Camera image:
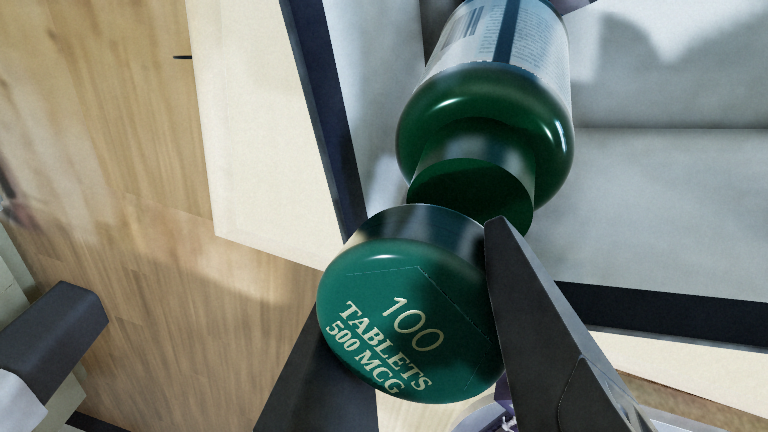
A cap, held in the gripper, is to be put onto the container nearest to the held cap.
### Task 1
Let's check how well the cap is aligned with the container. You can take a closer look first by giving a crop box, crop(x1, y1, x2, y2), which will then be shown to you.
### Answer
crop(310, 100, 610, 400)
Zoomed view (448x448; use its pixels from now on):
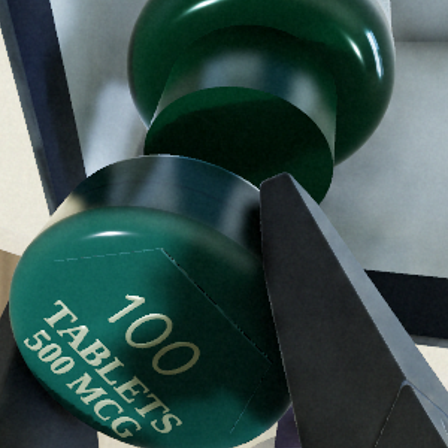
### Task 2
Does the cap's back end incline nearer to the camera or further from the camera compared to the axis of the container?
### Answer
Nearer
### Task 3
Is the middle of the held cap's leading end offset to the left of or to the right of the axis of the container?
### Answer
Left
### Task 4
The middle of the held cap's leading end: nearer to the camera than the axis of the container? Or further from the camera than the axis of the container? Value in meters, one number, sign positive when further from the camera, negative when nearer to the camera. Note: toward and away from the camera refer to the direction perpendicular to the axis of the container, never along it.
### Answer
0.0059
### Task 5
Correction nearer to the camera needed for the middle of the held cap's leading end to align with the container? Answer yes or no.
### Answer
Yes
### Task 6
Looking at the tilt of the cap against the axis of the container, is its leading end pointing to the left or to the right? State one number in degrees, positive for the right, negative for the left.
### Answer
4.0
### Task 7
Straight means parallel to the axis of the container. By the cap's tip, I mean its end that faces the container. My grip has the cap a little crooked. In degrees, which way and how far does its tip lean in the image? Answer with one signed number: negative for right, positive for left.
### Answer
-4.0°
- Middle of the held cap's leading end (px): (175, 271)
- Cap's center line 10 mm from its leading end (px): (158, 311)
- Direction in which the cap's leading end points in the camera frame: [0.31, -0.44, 0.84]
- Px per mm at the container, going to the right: 6.1
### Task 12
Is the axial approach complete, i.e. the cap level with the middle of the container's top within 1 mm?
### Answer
No
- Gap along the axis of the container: 0.0202 m
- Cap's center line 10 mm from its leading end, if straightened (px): (161, 323)
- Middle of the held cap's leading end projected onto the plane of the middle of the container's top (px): (198, 184)
